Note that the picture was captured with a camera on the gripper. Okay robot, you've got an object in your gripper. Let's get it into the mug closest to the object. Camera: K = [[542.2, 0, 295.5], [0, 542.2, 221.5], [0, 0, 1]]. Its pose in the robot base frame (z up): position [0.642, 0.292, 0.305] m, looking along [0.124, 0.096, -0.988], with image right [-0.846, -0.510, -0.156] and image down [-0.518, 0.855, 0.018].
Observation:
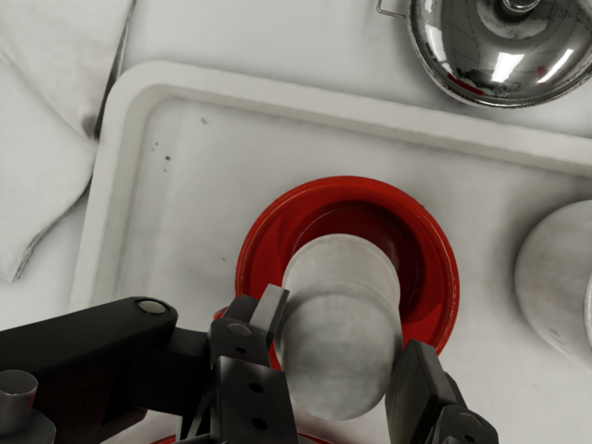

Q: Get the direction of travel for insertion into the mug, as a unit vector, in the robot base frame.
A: [0.00, 0.00, -1.00]

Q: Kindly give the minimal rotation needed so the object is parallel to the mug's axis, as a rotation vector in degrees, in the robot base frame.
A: [8, 8, 0]

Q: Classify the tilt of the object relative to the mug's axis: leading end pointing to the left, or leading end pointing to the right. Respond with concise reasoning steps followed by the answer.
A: Leading end at [340, 290]
50 mm back along its center line: [336, 345]
If it were straight, that would be at [327, 314]
The difference has a component of 8.7 px to the right
At about 3.38 px/mm, that's 8.7 / 3.38 = 2.6 mm
Its tail end leans asin(2.6 / 50) = 3° that way, so its leading end points to the left
Final answer: Left

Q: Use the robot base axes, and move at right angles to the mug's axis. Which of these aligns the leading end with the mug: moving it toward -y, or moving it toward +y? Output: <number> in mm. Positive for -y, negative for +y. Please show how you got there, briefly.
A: Move to the right ≈ 0.6 mm, along [-0.86, -0.52, 0.00]
Move toward the bottom of the picture ≈ 0.5 mm, along [-0.52, 0.86, 0.00]
y: 0.6 × -0.52 + 0.5 × 0.86 = 0.1 mm
Final answer: -0.1

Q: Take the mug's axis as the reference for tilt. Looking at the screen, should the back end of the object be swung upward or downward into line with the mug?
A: upward

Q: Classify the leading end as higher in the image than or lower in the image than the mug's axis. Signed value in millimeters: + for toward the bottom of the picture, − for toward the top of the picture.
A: -0.5

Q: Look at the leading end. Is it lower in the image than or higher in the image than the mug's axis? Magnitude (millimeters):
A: 0.5 mm higher

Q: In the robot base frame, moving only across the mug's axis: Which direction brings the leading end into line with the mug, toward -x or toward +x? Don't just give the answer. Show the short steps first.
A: Move to the right ≈ 0.6 mm, along [-0.86, -0.52, 0.00]
Move toward the bottom of the picture ≈ 0.5 mm, along [-0.52, 0.86, 0.00]
x: 0.6 × -0.86 + 0.5 × -0.52 = -0.8 mm
Final answer: -x

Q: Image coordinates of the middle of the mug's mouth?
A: [343, 288]

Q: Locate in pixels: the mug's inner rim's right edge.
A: [449, 290]

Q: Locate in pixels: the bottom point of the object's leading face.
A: [340, 345]

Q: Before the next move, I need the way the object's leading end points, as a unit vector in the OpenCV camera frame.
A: [0.10, -0.20, 0.97]

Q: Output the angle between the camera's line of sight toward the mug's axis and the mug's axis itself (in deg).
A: 9

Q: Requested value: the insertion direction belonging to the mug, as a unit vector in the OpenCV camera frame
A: [0.16, -0.02, 0.99]

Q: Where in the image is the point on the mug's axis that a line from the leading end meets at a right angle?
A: [342, 291]

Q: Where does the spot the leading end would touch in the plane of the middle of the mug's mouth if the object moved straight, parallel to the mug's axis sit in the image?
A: [342, 287]
